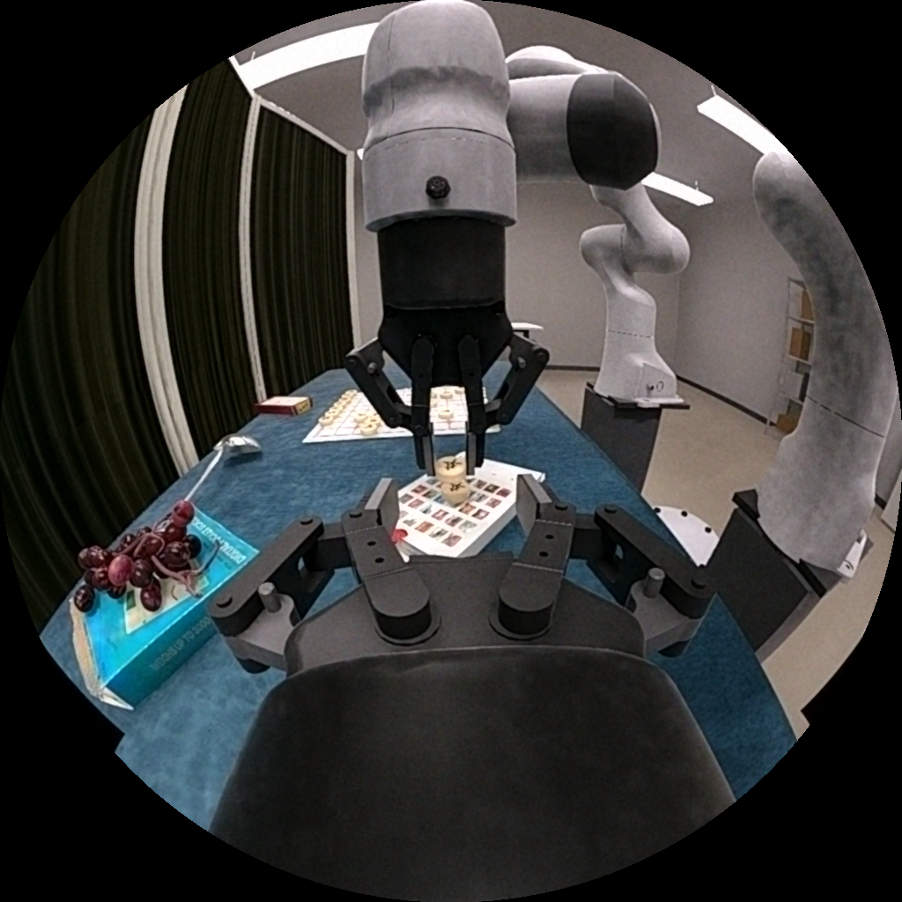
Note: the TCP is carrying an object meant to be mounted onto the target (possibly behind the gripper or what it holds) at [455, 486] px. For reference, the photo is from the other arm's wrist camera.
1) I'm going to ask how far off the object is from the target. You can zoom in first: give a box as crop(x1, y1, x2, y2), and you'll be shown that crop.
crop(400, 430, 500, 530)
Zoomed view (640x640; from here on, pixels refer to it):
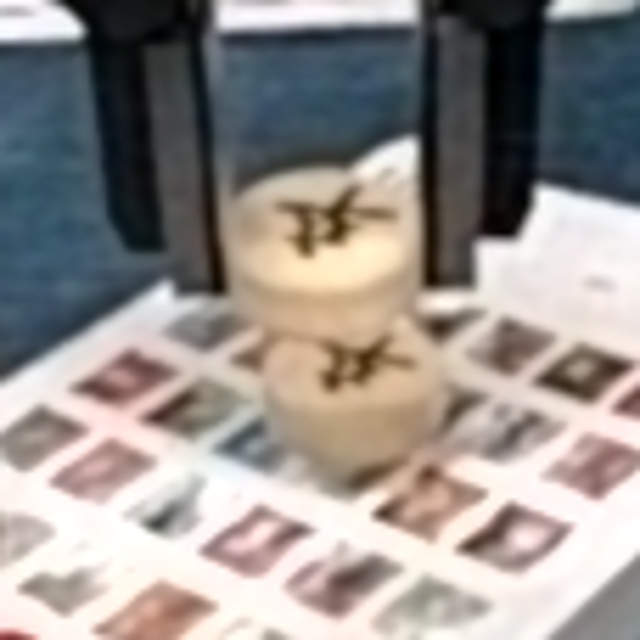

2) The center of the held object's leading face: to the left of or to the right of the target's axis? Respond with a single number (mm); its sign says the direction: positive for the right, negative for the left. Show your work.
Leading end at (325, 287), target at (353, 361)
Gap along the axis ≈ 21.7 mm
Pushed straight on, it lands at (331, 431)
Its miss has a component of 24.3 px to the left
Scale that way ≈ 7.52 px/mm
Offset = 24.3 / 7.52 = 3.2 mm
Answer: -3.2

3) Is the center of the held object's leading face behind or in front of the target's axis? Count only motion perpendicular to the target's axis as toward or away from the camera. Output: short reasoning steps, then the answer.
Leading end at (325, 287), target at (353, 361)
Gap along the axis ≈ 21.7 mm
Pushed straight on, it lands at (331, 431)
Its miss has a component of 69.2 px toward the viewer
Scale that way ≈ 4.15 px/mm
Offset = 69.2 / 4.15 = 16.7 mm
Answer: in front

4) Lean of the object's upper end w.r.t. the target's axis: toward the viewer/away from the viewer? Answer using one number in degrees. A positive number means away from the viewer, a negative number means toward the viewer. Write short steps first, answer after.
Leading end at (325, 287)
10 mm back along its center line: (322, 220)
If it were straight, that would be at (323, 216)
The difference has a component of 3.3 px toward the viewer
At about 3.93 px/mm, that's 3.3 / 3.93 = 0.8 mm
Its upper end leans asin(0.8 / 10) = 5° that way, so its leading end points away from the viewer
Answer: -5
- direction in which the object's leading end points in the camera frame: [0.03, 0.86, 0.51]
